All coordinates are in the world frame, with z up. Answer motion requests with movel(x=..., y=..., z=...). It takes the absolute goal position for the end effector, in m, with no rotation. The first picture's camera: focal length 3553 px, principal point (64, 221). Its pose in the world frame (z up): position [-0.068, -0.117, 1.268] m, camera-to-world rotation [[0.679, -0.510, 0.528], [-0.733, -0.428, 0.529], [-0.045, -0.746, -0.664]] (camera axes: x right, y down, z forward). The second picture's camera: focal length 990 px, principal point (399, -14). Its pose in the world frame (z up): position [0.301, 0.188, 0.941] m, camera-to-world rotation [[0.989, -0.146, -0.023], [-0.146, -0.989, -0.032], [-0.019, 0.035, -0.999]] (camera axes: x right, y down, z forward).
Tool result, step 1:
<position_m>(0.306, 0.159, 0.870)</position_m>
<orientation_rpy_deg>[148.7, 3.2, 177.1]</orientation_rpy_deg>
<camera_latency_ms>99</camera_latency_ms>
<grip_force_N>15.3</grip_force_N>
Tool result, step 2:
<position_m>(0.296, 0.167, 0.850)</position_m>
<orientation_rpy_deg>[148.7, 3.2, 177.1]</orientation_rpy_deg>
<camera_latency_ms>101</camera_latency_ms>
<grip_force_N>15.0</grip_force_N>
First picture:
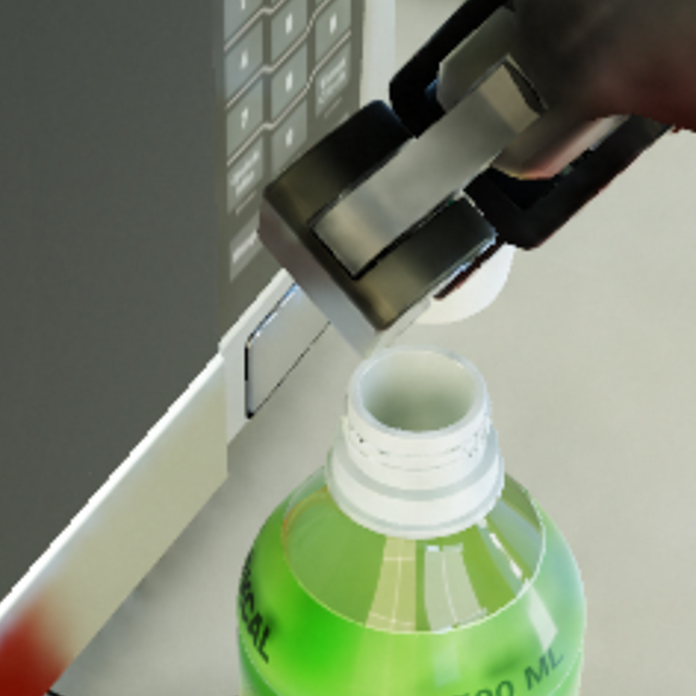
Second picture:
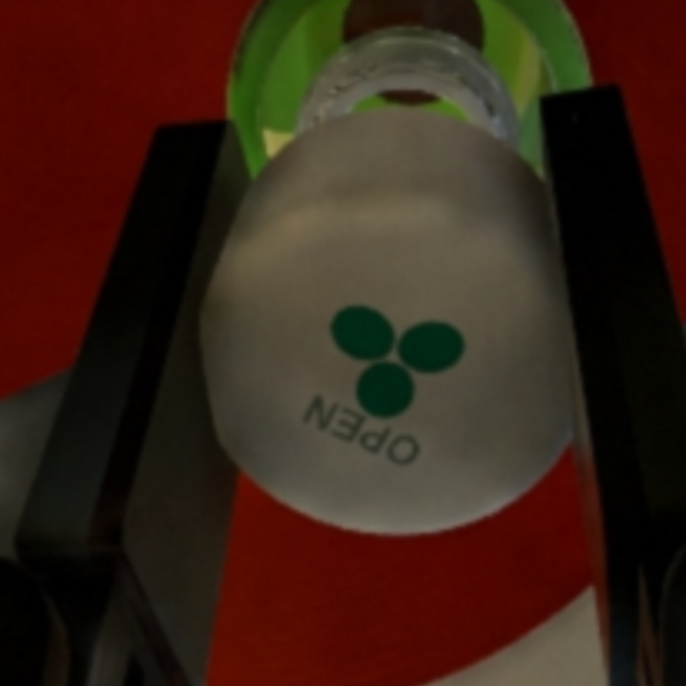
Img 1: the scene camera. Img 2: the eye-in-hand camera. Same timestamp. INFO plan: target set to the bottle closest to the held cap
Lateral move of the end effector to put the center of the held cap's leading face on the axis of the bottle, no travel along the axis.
movel(x=0.296, y=0.167, z=0.850)
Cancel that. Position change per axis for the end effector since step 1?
(-0.010, 0.008, -0.020)
